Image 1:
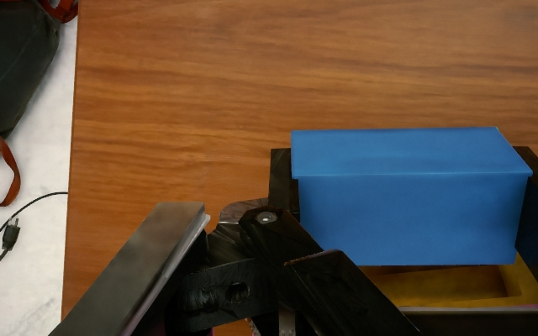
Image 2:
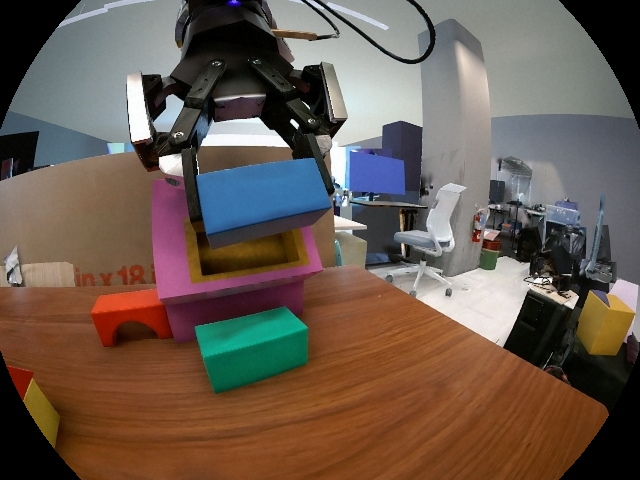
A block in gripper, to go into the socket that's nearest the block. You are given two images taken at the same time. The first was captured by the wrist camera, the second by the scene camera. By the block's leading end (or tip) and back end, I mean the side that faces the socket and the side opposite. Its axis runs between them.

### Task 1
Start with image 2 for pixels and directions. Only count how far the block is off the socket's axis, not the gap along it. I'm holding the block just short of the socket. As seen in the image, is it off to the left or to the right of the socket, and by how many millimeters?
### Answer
To the left, 1.4 mm
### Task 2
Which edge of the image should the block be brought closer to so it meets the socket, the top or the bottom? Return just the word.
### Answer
bottom
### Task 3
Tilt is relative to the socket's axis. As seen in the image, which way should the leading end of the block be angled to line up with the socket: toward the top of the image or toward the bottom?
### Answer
bottom
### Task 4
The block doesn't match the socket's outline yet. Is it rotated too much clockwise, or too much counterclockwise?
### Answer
It's rotated too much counterclockwise.
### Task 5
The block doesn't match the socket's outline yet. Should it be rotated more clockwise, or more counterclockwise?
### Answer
It should be rotated more clockwise.
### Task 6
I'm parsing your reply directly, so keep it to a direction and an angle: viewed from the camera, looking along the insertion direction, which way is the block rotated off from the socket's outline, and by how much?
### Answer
counterclockwise 5°
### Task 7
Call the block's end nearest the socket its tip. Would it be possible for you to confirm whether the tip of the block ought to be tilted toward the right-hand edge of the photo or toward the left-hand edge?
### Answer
It ought to be tilted toward the left-hand edge.
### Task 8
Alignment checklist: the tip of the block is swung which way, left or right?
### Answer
right
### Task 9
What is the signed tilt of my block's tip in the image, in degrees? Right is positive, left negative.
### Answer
8°
